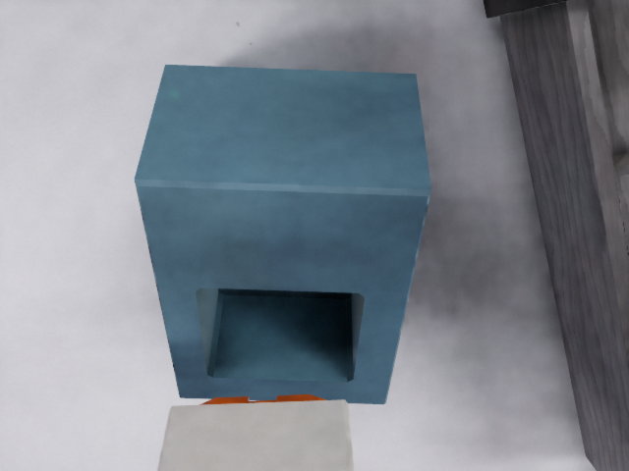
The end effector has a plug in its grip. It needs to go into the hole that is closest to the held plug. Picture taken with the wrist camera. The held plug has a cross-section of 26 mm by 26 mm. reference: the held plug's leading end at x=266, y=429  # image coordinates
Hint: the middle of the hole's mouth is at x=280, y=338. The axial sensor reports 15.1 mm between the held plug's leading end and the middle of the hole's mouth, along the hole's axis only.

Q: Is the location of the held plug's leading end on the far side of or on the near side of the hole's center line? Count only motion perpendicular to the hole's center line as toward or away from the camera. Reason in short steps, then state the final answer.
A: Leading end at x=266, y=429, hole at x=280, y=338
Gap along the axis ≈ 15.1 mm
Pushed straight in, it lands at x=271, y=350
Its miss has a component of 12.0 px to the far side
Scale that way ≈ 3.23 px/mm
Offset = 12.0 / 3.23 = 3.7 mm
So: far side

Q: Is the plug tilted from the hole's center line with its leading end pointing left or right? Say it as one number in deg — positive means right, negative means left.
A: -1

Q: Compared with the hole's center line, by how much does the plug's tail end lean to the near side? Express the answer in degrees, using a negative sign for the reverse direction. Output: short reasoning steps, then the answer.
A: If it were straight, the plug would be seen about 63° from end-on
It's seen about 46° from end-on
Its tail end leans 63 - 46 = 17° to the near side, so its leading end points to the far side
So: 17

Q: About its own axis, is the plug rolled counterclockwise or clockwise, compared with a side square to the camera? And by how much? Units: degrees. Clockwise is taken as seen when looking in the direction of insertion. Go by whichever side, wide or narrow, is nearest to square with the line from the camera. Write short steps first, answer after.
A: Across its leading end, its midline runs from x=199, y=431 to x=333, y=427
Square to the camera, that would run from x=198, y=426 to x=333, y=432
So it's rolled about 6° counterclockwise
So: counterclockwise, 6 degrees

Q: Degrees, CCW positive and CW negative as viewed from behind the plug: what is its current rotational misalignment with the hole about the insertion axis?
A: 4°

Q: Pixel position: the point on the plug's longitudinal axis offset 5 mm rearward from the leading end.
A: x=264, y=453

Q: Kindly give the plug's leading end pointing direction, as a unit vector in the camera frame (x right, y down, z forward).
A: [-0.02, -0.52, 0.86]
